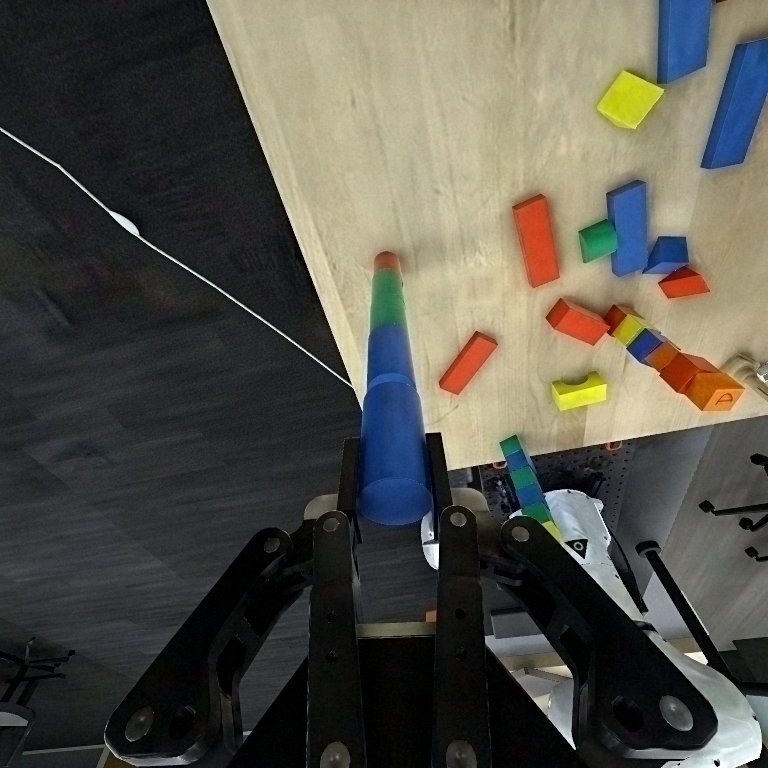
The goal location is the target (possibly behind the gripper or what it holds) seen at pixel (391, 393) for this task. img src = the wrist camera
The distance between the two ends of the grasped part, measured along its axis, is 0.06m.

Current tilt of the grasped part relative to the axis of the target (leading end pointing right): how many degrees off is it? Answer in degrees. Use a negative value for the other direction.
0.9

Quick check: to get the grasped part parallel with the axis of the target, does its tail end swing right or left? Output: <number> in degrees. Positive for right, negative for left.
0.9

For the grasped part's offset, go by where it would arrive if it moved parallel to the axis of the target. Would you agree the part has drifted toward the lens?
Yes
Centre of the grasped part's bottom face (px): [391, 403]
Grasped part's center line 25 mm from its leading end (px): [393, 438]
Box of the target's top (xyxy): [366, 372, 416, 412]
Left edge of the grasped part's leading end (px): [363, 405]
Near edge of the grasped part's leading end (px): [390, 380]
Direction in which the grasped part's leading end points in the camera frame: [-0.01, -0.59, 0.80]
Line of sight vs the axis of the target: 39.1 degrees
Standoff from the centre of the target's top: 24.7 mm
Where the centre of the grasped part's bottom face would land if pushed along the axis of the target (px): [390, 375]
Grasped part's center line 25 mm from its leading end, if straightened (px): [394, 439]
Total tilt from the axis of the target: 1.4 degrees
